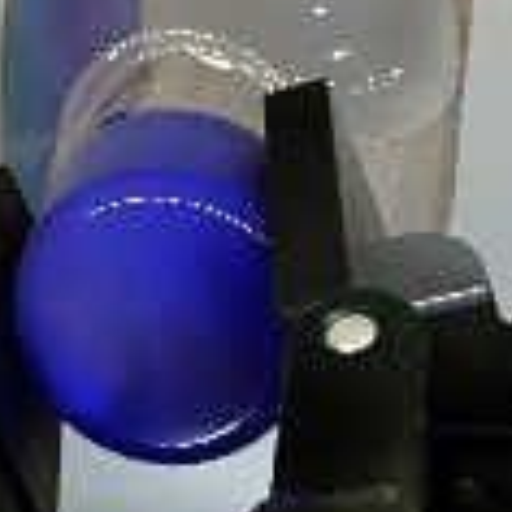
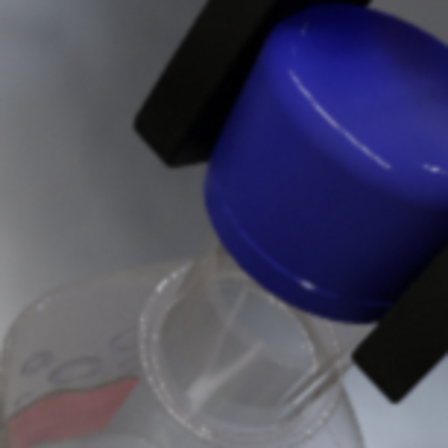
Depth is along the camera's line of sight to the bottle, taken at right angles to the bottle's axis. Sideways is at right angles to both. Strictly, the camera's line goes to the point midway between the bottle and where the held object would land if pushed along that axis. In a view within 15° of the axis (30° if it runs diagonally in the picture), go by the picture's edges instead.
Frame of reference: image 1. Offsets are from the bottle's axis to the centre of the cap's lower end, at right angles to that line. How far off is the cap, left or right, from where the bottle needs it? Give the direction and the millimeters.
5 mm right

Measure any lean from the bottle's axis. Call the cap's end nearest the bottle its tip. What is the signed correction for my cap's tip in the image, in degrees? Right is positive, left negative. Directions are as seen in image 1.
6°

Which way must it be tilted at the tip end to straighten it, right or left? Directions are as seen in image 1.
right

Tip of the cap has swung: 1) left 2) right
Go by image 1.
1
